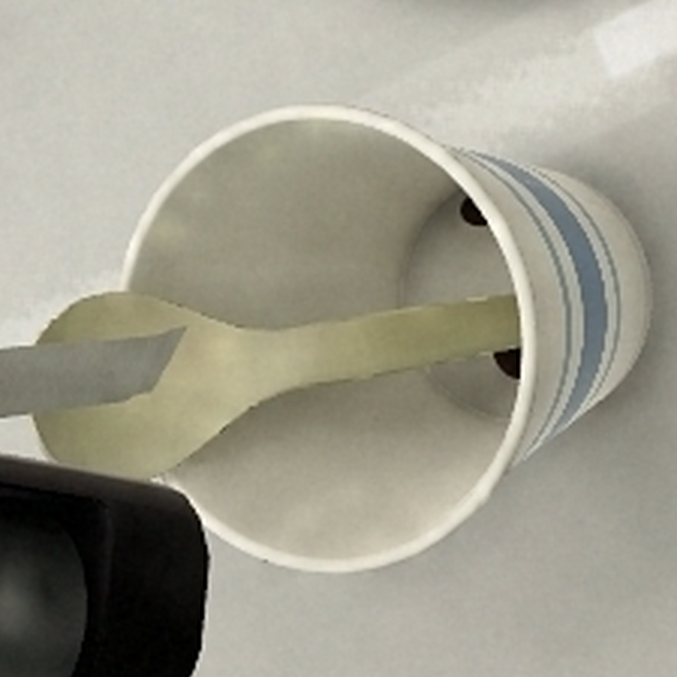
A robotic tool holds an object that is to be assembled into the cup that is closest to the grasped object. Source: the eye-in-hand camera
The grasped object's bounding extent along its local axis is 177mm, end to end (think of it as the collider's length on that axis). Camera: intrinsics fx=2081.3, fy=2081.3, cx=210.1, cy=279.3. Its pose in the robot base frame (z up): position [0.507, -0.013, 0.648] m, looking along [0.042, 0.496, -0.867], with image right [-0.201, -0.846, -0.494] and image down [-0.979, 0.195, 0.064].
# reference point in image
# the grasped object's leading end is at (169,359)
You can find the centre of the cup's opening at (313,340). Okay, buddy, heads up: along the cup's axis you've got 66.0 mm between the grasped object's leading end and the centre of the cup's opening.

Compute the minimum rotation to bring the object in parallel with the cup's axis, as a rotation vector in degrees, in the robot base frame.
[0, -3, 0]

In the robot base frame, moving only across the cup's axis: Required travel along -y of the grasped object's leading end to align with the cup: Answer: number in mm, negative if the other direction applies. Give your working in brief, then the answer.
Move toward the bottom of the picture ≈ 1.5 mm, along [-1.00, 0.01, 0.00]
Move to the far side ≈ 8.2 mm, along [0.01, 1.00, 0.00]
y: 1.5 × 0.01 + 8.2 × 1.0 = 8.2 mm
Answer: -8.2

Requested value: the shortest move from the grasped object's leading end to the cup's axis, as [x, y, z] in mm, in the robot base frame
[-1.4, 8.2, 0.0]

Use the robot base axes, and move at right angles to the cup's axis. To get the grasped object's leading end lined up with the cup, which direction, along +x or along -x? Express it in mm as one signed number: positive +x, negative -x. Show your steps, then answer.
Move toward the bottom of the picture ≈ 1.5 mm, along [-1.00, 0.01, 0.00]
Move to the far side ≈ 8.2 mm, along [0.01, 1.00, 0.00]
x: 1.5 × -1.0 + 8.2 × 0.01 = -1.4 mm
Answer: -1.4

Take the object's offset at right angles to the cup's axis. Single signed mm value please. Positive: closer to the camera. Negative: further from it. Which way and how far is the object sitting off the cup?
8.2

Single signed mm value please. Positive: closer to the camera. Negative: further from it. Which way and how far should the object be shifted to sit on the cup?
-8.2

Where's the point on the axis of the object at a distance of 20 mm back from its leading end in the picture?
(101,366)

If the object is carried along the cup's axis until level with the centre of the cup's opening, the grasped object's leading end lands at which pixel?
(350,325)

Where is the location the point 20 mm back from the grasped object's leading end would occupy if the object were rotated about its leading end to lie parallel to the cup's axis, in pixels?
(101,372)
